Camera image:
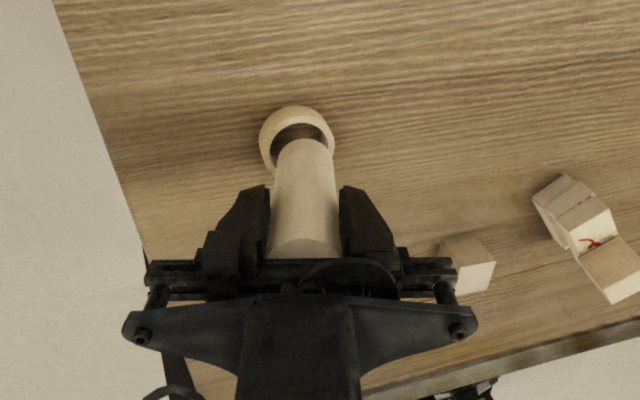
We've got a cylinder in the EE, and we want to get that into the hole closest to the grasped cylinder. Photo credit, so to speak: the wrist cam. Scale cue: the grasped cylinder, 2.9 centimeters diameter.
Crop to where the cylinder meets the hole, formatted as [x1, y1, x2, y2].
[220, 90, 470, 340]
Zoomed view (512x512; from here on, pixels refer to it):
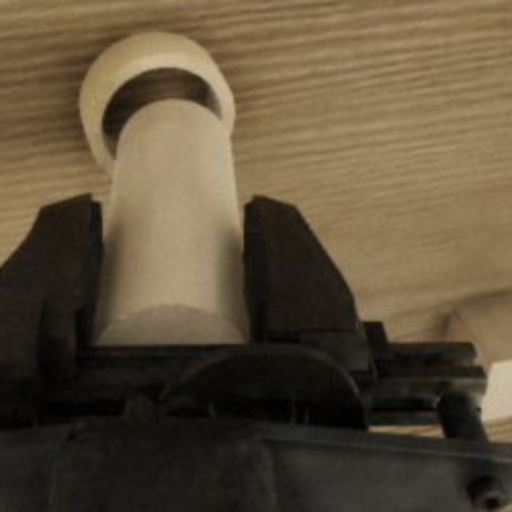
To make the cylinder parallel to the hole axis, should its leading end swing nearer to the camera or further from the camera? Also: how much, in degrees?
10° nearer
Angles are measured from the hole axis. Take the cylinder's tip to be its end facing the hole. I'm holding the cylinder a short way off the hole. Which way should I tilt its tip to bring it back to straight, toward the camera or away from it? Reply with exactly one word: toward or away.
toward
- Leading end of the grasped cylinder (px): (174, 151)
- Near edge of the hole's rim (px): (140, 73)
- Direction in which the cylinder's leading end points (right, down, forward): [-0.02, -0.49, 0.87]
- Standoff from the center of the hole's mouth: 15.2 mm
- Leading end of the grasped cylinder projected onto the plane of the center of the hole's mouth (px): (161, 123)
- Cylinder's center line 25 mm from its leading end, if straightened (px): (198, 204)
